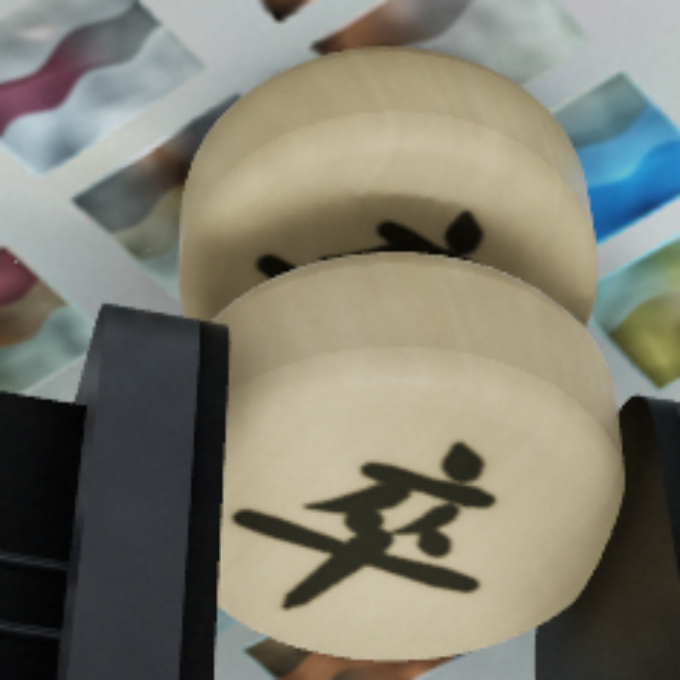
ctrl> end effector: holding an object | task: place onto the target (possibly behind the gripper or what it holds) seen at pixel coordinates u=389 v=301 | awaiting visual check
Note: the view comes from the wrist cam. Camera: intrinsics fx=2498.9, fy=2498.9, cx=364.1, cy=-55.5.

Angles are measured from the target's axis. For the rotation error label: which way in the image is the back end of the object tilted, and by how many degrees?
Left, 2°
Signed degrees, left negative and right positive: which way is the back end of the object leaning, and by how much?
-2°
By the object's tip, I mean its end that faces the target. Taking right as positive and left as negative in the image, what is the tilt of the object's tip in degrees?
2°
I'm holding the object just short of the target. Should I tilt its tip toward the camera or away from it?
Away from the camera.
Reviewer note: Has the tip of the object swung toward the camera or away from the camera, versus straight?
The tip has swung 5° toward the camera.
